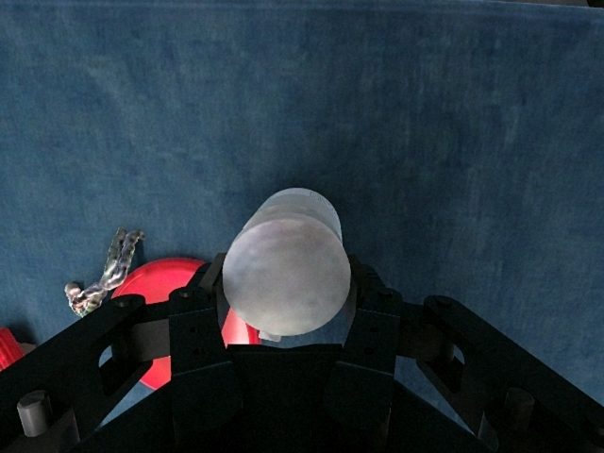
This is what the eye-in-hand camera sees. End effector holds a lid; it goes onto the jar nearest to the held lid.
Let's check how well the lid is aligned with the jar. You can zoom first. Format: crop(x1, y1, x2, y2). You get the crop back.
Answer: crop(190, 170, 400, 380)
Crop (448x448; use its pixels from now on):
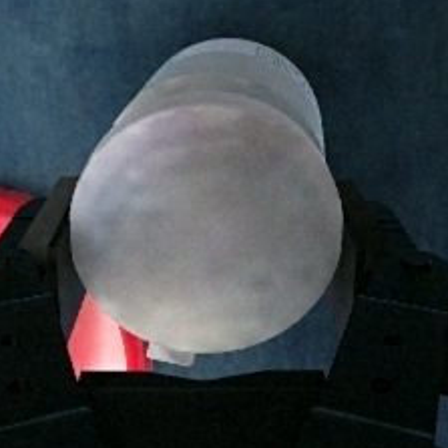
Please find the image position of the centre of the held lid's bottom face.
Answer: [207, 214]
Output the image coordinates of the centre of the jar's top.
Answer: [212, 184]
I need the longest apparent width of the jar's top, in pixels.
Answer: 230 px
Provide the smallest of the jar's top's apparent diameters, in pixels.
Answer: 212 px
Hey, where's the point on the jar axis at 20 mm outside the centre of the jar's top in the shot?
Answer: [199, 225]
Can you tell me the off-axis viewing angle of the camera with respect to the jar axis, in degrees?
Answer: 22.5 degrees
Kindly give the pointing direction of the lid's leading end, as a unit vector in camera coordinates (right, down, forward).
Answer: [-0.03, -0.29, 0.96]
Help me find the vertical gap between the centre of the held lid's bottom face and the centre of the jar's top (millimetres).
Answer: 6.7 mm
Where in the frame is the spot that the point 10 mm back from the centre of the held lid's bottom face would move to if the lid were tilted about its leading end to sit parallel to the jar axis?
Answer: [201, 235]
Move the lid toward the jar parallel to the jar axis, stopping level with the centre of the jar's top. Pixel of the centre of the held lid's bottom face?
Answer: [211, 201]
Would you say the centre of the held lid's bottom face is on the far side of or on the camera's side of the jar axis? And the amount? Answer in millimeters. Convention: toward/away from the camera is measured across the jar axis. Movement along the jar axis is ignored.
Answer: far side, 3.6 mm
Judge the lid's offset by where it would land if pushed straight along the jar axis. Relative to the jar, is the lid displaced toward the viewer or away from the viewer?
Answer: Away from the viewer
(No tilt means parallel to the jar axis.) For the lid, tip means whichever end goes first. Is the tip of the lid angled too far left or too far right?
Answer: Too far left
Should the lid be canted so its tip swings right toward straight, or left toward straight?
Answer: Right
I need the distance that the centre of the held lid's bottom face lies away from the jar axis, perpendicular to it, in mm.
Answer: 3.7 mm
